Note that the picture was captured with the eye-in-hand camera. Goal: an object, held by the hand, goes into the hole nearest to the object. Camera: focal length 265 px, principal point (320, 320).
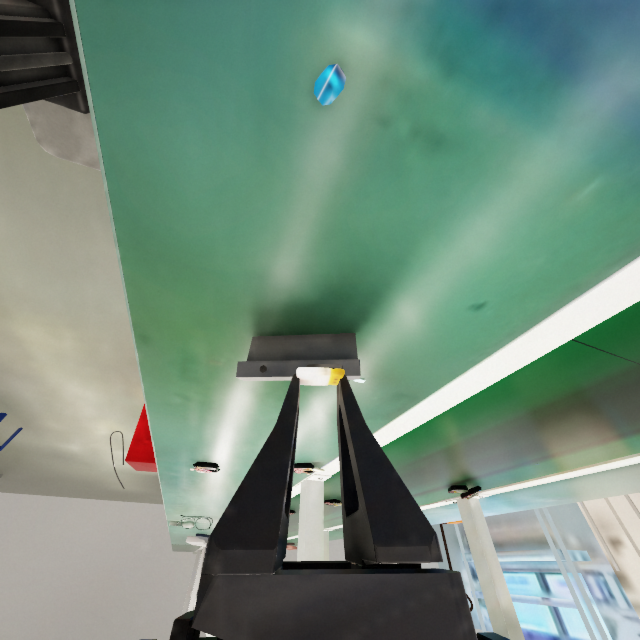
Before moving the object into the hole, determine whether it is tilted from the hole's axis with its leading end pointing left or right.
Left
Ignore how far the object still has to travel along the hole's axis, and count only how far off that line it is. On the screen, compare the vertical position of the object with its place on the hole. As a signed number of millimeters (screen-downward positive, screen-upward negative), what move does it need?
-14.4 mm
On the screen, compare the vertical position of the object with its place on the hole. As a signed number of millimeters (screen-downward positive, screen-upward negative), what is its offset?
+14.4 mm
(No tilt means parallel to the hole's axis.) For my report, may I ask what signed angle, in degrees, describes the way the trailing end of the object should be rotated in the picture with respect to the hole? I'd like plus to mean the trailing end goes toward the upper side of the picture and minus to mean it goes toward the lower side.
-9°
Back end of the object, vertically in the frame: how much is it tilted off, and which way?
9°, up
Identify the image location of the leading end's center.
(318, 383)
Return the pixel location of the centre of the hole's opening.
(324, 367)
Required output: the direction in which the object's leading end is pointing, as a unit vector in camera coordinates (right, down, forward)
[-0.05, 0.49, 0.87]
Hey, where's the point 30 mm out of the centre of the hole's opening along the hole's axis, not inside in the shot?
(321, 358)
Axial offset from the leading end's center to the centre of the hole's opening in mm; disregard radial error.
Unclear from nearly end-on: roughly 24 to 43 mm. A side view would help.
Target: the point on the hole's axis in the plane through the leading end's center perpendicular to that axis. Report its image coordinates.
(320, 357)
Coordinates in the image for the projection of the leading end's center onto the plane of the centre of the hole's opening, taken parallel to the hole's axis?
(322, 389)
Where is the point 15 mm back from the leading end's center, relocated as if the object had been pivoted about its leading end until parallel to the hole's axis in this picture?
(316, 378)
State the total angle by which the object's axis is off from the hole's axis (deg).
12
